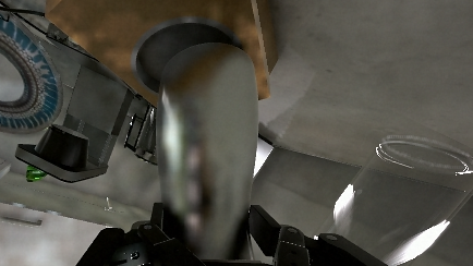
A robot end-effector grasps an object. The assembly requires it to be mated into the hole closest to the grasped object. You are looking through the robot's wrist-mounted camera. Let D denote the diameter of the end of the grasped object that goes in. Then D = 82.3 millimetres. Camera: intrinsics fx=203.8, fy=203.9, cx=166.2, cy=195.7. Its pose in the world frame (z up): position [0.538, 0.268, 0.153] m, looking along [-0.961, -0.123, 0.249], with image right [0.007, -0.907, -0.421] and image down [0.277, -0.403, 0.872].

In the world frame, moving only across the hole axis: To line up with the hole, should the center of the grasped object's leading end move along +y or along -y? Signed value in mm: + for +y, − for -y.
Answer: +18
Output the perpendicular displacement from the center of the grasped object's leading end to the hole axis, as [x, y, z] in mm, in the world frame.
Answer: [3.1, 17.5, 6.3]
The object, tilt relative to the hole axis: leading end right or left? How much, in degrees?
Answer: Right, 1 deg
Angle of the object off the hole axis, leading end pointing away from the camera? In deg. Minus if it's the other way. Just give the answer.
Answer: -1
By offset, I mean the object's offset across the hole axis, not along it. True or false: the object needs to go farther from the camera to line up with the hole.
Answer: False
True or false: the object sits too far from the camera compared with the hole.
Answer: True
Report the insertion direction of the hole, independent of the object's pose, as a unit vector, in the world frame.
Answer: [-0.38, 0.37, -0.85]
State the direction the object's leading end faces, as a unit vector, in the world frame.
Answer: [-0.37, 0.36, -0.86]
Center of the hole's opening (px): (185, 69)
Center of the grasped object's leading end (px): (205, 77)
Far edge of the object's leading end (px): (204, 101)
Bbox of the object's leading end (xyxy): [162, 40, 252, 101]
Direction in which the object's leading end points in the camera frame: [0.04, -0.99, 0.09]
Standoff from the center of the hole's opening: 4 mm
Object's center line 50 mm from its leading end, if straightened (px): (206, 131)
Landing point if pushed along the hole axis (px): (205, 73)
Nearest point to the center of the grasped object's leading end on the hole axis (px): (185, 74)
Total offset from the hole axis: 19 mm
